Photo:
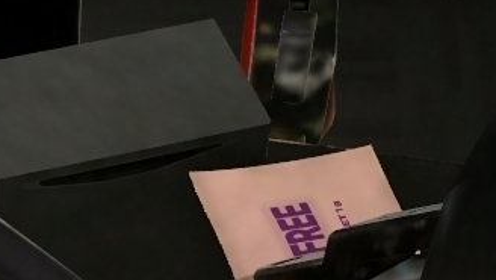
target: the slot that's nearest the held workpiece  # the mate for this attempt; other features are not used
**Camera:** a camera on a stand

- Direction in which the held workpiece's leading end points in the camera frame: [-0.29, -0.69, 0.66]
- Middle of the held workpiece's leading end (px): [279, 160]
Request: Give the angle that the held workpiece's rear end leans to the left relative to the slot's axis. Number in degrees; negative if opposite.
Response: 4
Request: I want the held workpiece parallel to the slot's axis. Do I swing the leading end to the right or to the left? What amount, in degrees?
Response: Left, 4°
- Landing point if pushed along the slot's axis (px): [252, 112]
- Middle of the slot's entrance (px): [130, 168]
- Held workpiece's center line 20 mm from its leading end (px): [313, 237]
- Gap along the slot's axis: 13.6 mm
